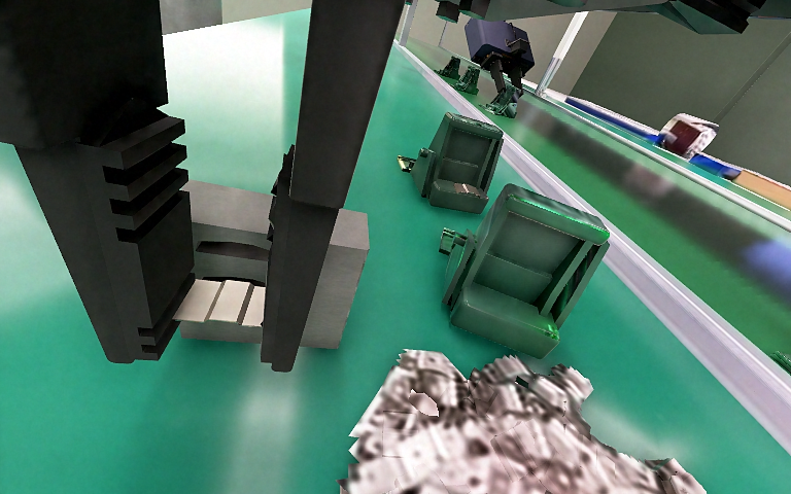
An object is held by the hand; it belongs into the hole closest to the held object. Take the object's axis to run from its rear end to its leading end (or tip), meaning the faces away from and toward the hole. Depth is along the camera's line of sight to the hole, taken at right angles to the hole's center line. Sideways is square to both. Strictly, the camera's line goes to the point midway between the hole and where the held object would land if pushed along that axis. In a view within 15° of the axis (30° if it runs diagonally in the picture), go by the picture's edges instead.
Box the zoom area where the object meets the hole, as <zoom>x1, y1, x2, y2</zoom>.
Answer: <zoom>200, 190, 380, 370</zoom>
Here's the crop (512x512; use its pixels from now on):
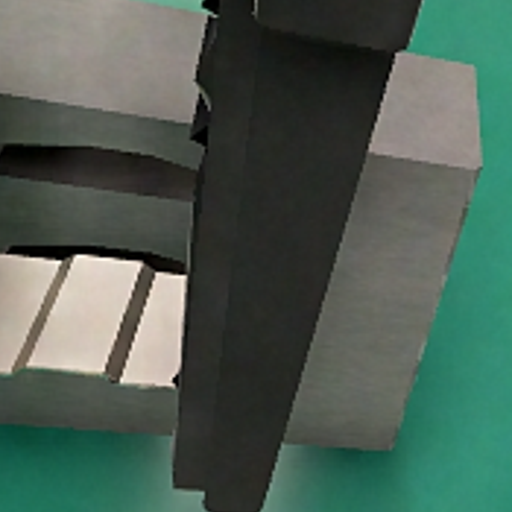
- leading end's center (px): [99, 271]
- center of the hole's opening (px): [109, 170]
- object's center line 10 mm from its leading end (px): [54, 380]
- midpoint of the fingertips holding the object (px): [60, 396]
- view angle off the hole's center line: 43°
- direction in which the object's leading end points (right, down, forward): [-0.11, -0.63, 0.77]
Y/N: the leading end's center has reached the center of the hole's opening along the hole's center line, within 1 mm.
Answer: no
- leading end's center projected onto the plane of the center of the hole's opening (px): [140, 170]
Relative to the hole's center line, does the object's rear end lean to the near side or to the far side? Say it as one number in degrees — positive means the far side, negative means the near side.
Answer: 1
